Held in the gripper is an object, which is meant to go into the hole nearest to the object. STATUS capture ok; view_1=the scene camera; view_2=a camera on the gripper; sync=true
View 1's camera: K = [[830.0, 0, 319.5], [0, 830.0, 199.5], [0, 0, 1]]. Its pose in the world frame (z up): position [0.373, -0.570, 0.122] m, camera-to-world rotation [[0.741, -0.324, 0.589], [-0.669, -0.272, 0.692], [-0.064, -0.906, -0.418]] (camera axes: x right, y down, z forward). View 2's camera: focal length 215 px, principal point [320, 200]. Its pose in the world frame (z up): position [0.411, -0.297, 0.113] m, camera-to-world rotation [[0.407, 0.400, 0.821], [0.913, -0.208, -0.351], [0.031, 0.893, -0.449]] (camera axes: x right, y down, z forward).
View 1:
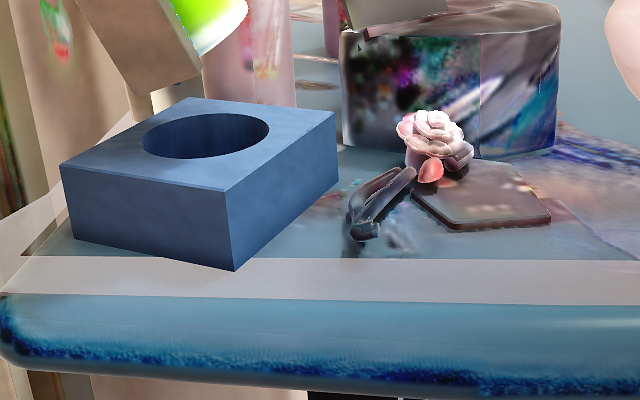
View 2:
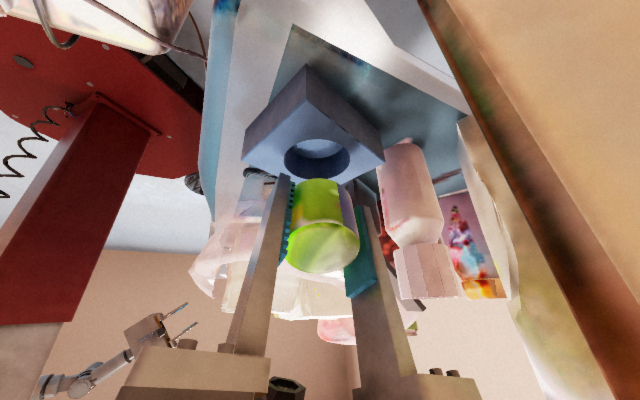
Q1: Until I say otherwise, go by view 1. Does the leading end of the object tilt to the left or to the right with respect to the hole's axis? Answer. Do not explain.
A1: Right
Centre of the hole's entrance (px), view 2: [316, 162]
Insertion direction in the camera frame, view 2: [-0.03, -0.89, 0.45]
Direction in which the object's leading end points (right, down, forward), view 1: [0.50, 0.74, 0.46]
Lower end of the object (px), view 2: [317, 206]
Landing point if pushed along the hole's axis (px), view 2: [316, 163]
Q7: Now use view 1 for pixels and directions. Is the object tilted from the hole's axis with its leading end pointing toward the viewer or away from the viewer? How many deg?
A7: Away, 2°
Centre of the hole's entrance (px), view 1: [205, 134]
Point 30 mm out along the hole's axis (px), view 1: [193, 47]
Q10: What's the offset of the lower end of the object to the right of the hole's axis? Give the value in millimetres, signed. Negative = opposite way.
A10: 1.0
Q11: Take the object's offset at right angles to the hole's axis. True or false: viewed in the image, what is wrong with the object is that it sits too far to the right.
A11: True
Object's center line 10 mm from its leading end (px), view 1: [178, 15]
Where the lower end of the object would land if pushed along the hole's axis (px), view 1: [208, 134]
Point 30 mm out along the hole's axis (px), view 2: [318, 203]
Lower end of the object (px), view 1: [196, 41]
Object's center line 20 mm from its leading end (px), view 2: [319, 230]
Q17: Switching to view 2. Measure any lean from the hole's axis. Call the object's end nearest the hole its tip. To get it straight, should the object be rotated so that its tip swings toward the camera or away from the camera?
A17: Toward the camera
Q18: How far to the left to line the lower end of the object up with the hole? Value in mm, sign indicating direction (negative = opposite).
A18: -0.3
